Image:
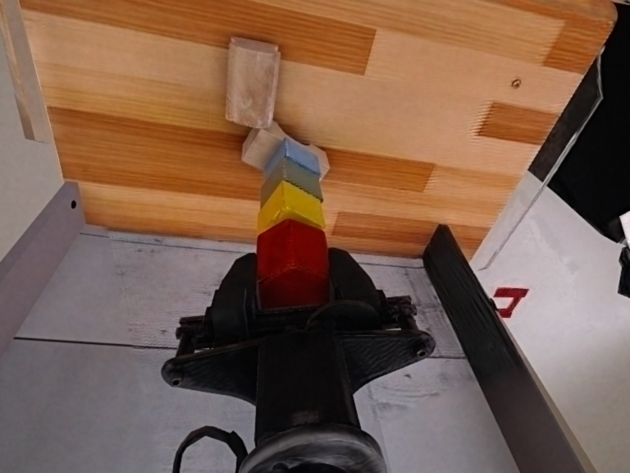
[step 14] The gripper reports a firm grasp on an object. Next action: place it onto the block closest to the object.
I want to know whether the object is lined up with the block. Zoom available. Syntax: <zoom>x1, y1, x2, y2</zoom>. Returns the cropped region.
<zoom>230, 170, 390, 330</zoom>
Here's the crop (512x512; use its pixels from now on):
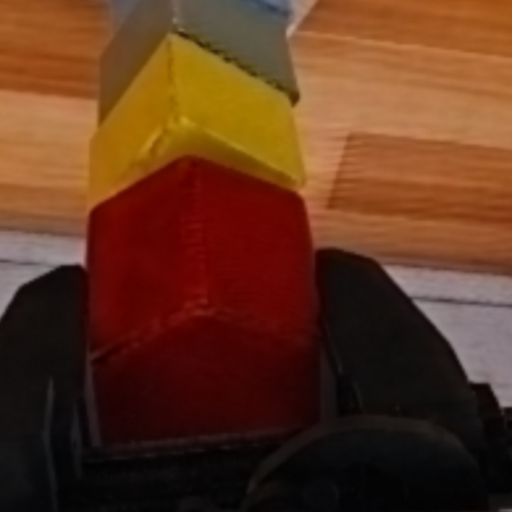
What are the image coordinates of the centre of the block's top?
(197, 209)
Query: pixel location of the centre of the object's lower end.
(200, 252)
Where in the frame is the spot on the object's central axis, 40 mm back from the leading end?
(212, 410)
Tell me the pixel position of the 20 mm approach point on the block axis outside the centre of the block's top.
(203, 284)
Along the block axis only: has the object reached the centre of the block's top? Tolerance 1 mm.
No
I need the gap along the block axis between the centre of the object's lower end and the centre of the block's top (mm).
4.9 mm
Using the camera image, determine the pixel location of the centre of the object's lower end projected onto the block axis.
(198, 226)
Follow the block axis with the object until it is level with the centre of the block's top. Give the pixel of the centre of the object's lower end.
(199, 234)
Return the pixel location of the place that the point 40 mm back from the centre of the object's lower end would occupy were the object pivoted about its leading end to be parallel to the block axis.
(214, 423)
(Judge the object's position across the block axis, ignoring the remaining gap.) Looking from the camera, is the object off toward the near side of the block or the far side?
Far side
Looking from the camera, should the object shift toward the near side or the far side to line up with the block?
Near side
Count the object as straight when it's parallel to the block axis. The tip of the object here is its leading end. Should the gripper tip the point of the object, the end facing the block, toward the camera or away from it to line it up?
Toward the camera
